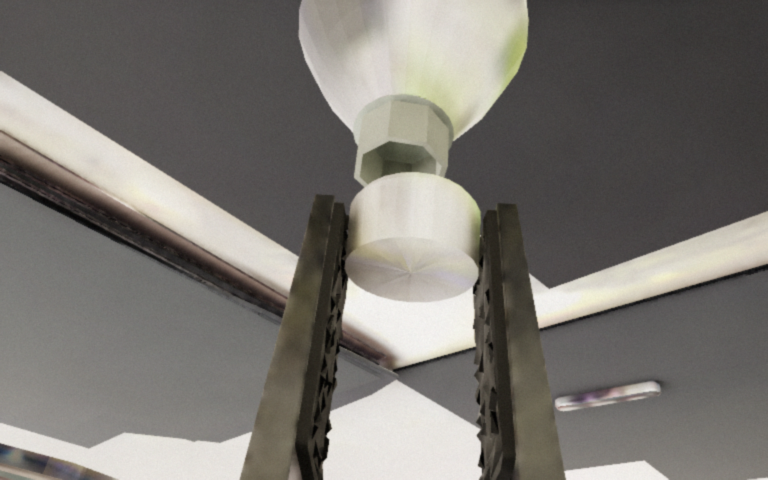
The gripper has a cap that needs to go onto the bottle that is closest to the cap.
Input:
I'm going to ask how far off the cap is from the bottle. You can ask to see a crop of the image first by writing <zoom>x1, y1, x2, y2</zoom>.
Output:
<zoom>310, 20, 580, 290</zoom>
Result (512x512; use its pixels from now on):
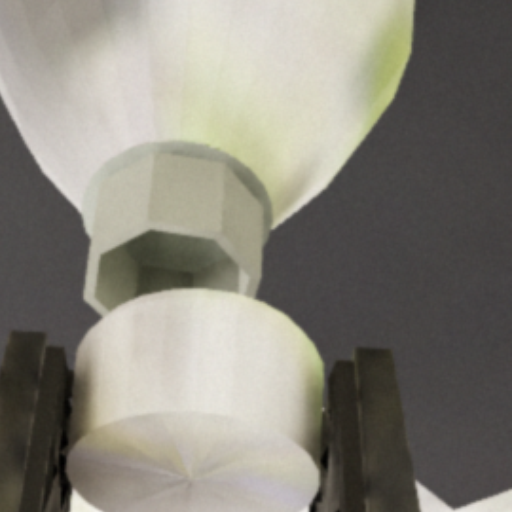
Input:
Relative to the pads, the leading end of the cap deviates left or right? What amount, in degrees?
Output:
right, 1°
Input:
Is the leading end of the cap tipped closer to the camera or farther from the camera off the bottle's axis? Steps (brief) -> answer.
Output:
Leading end at (199, 357)
10 mm back along its center line: (194, 430)
If it were straight, that would be at (195, 425)
The difference has a component of 4.8 px farther from the camera
At about 5.3 px/mm, that's 4.8 / 5.3 = 0.9 mm
Its tail end leans asin(0.9 / 10) = 5° that way, so its leading end points closer to the camera
Answer: closer
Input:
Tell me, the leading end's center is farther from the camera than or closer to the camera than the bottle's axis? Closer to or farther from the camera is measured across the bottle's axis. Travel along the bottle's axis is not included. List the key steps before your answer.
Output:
Leading end at (199, 357), bottle at (171, 287)
Gap along the axis ≈ 14.9 mm
Pushed straight on, it lands at (205, 267)
Its miss has a component of 22.4 px closer to the camera
Scale that way ≈ 5.53 px/mm
Offset = 22.4 / 5.53 = 4.1 mm
Answer: closer
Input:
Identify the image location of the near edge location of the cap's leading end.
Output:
(207, 283)
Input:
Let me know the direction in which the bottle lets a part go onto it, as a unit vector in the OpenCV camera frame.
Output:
[0.08, -0.79, 0.60]
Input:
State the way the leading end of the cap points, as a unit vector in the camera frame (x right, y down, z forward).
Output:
[0.08, -0.85, 0.53]
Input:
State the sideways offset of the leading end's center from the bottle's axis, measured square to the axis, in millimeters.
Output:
5.8 mm
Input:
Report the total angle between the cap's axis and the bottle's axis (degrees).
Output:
5°
